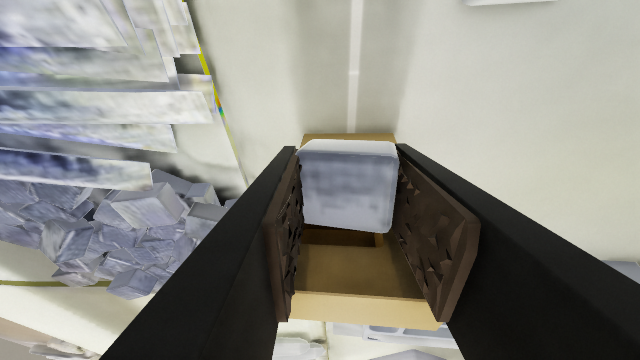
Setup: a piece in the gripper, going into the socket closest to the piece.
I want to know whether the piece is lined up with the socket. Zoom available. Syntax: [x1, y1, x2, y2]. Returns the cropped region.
[250, 30, 480, 260]
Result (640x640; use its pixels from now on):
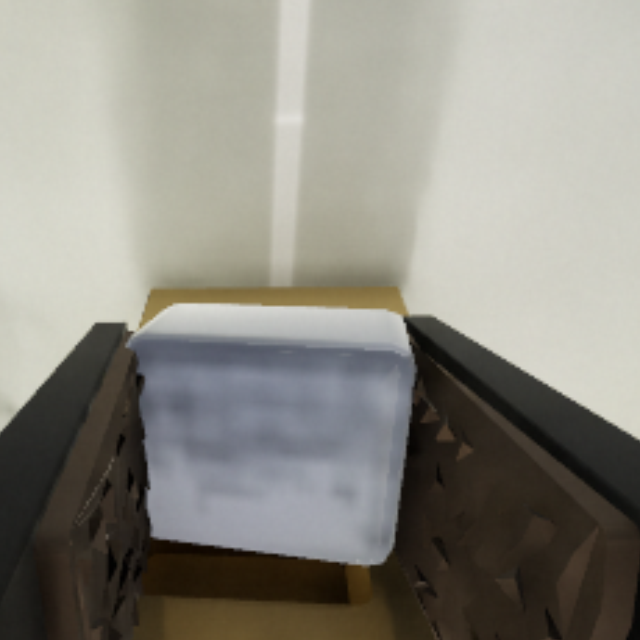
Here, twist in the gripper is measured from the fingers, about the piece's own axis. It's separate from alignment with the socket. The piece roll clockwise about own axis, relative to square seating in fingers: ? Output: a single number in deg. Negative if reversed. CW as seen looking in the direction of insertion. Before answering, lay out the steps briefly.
Across its leading end, its midline runs from (157,506) to (384,532)
Square in the fingers, that would run from (152,520) to (380,517)
So it's rolled about 13° clockwise
Answer: 13
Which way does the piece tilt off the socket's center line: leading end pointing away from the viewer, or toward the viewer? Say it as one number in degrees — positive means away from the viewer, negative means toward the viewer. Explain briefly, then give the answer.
If it were straight, the piece would be seen about 41° from end-on
It's seen about 57° from end-on
Its tail end leans 57 - 41 = 16° away from the viewer, so its leading end points toward the viewer
Answer: -16
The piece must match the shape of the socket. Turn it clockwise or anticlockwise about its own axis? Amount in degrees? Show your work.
Across its leading end, its midline runs from (157,506) to (384,532)
Matched to the socket, that would run from (153,515) to (382,522)
So it's rolled about 9° clockwise
Answer: Anticlockwise, 9°
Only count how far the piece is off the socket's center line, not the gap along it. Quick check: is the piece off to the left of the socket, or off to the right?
It's off to the right.
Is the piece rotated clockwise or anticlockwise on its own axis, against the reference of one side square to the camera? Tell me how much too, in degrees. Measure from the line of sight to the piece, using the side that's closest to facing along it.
Clockwise, 7°
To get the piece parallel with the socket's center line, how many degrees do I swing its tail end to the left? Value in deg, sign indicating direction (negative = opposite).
0
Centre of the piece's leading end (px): (265,518)
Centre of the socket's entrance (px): (241,539)
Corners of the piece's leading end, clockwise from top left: (174,477), (382,498), (386,574), (137,541)
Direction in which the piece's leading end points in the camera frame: [0.03, 0.92, 0.40]
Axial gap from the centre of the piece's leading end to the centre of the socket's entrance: 4.6 mm
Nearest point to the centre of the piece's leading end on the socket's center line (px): (241,518)
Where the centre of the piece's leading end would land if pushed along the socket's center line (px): (265,540)
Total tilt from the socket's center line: 15°
